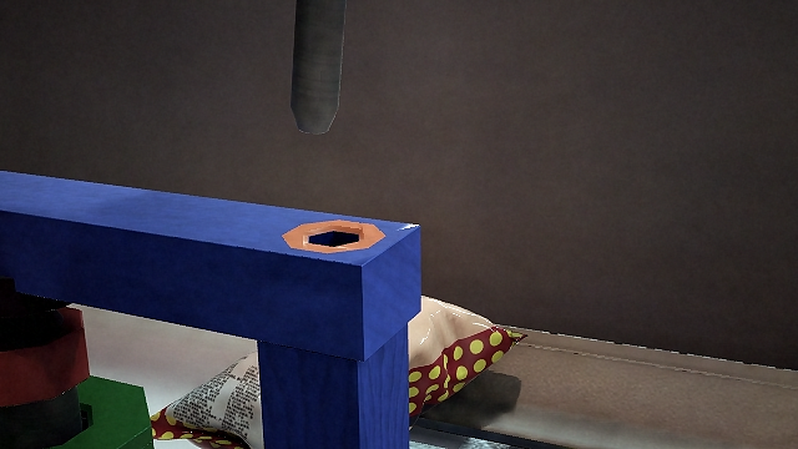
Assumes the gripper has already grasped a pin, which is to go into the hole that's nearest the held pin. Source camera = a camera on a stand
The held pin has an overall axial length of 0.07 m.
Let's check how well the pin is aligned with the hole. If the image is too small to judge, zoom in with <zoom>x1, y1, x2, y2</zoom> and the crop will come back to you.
<zoom>120, 0, 480, 360</zoom>
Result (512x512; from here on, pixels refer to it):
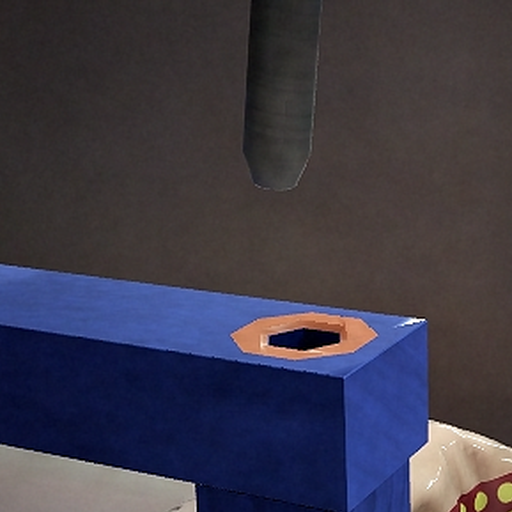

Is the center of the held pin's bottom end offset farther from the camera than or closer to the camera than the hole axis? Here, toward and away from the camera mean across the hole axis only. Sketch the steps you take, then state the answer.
Leading end at (274, 184), hole at (303, 335)
Gap along the axis ≈ 26.1 mm
Pushed straight in, it lands at (281, 350)
Its miss has a component of 14.7 px closer to the camera
Scale that way ≈ 2.04 px/mm
Offset = 14.7 / 2.04 = 7.2 mm
So: closer

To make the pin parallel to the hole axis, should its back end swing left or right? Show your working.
Leading end at (274, 184)
20 mm back along its center line: (283, 49)
If it were straight, that would be at (268, 47)
The difference has a component of 14.6 px right
At about 7.01 px/mm, that's 14.6 / 7.01 = 2.1 mm
Its back end leans asin(2.1 / 20) = 6° that way, so its leading end points left
So: left

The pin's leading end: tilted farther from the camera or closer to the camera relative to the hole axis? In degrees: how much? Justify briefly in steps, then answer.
If it were straight, the pin would be seen about 78° from end-on
It's seen about 73° from end-on
Its back end leans 78 - 73 = 5° closer to the camera, so its leading end points farther from the camera
So: 5° farther
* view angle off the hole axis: 72°
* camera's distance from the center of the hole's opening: 21.3 cm
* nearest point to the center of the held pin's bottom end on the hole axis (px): (298, 174)
